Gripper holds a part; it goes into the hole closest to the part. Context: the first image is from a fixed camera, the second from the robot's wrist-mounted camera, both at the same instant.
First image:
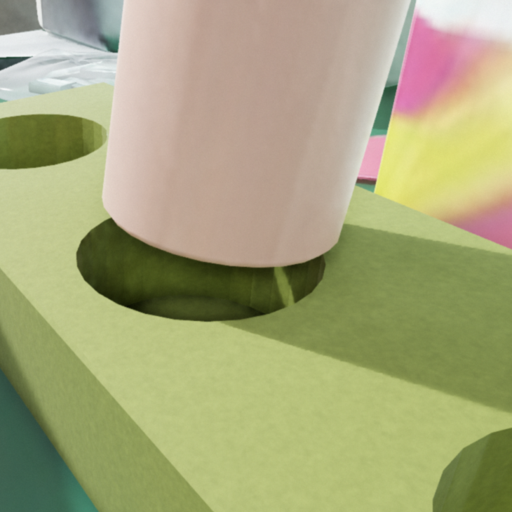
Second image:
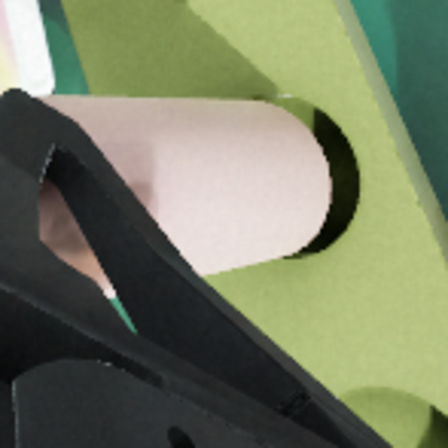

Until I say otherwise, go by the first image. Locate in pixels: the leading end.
[216, 217]

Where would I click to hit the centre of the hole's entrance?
[196, 252]

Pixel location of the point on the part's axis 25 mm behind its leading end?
[250, 48]

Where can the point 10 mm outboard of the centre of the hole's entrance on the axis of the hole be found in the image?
[199, 193]

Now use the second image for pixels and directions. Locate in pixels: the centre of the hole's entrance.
[276, 174]

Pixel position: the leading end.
[257, 177]

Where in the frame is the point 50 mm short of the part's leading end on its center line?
[153, 188]

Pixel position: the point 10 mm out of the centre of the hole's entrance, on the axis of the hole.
[265, 175]

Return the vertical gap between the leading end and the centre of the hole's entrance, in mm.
5.3 mm

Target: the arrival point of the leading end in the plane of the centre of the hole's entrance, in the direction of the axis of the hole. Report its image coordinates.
[263, 177]

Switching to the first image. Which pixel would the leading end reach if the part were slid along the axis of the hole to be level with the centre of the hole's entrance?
[214, 247]

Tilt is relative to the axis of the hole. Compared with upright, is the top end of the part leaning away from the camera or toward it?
away

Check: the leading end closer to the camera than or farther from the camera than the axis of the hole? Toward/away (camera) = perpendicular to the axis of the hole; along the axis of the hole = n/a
Farther

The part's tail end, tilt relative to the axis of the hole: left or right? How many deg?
Right, 7°
